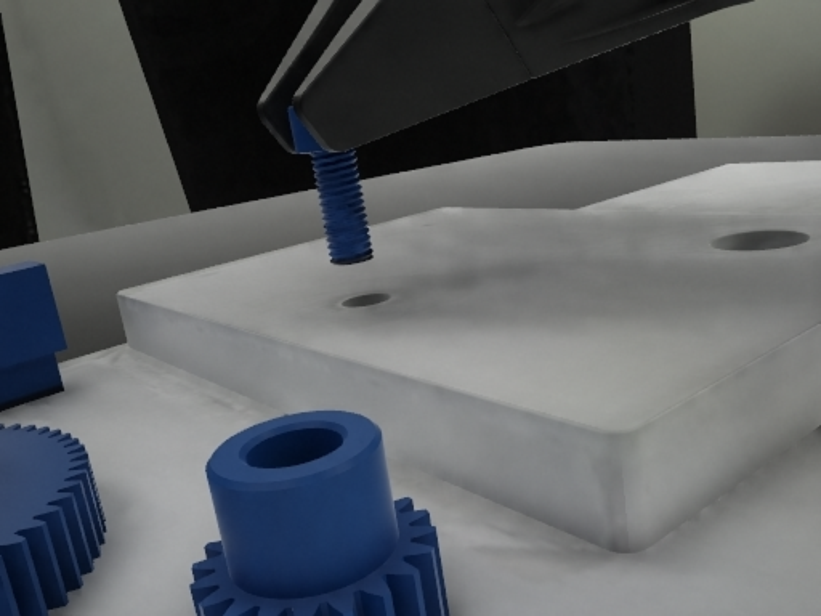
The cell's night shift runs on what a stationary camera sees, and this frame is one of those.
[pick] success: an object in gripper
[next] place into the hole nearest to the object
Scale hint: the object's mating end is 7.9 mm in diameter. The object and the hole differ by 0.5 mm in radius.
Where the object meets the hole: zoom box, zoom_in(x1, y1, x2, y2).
zoom_in(250, 130, 520, 400)
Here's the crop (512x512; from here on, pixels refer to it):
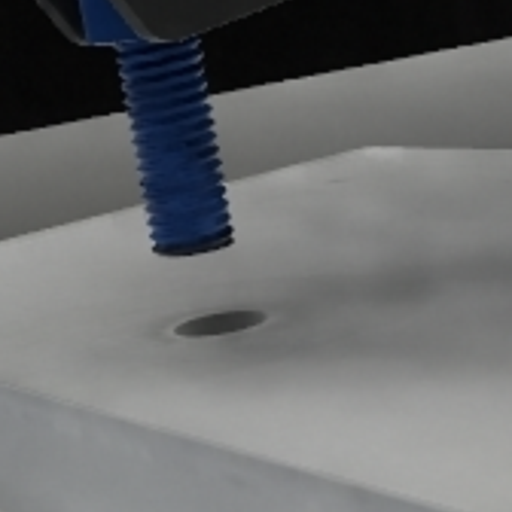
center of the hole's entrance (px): (220, 322)
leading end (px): (194, 248)
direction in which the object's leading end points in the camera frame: [0.16, 0.96, 0.25]
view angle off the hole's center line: 76.8 degrees
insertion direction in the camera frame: [0.15, 0.96, 0.25]
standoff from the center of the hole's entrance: 8.1 mm
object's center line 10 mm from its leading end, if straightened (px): (176, 142)
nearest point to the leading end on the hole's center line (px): (207, 241)
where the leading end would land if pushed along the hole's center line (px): (208, 330)
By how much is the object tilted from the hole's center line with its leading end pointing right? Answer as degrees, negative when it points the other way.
+0.7
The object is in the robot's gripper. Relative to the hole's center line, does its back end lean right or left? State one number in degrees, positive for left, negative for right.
+0.7
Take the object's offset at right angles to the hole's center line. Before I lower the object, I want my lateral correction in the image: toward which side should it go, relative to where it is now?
The right.
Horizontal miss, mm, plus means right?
-1.3 mm
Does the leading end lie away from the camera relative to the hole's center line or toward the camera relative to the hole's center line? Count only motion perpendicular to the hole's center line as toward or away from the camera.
toward
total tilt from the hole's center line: 0.7 degrees
